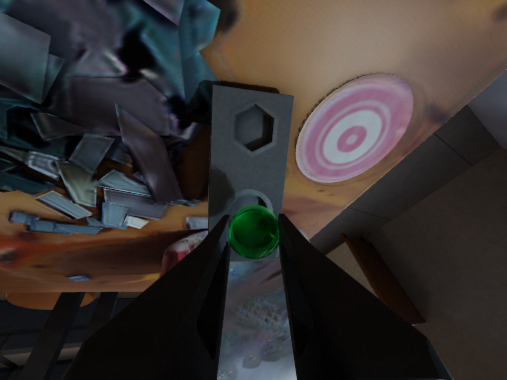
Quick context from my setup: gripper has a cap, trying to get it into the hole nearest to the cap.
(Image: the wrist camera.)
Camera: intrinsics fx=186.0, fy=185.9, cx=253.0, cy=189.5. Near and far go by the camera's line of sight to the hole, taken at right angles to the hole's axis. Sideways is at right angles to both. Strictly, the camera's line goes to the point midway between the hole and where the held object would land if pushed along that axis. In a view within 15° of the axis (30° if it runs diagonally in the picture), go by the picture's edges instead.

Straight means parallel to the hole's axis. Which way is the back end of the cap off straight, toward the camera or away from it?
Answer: Toward the camera, by 7°.
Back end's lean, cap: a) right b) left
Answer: b
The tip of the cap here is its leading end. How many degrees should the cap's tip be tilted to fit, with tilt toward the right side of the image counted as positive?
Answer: -8°
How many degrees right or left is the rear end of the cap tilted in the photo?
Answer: 8° left.
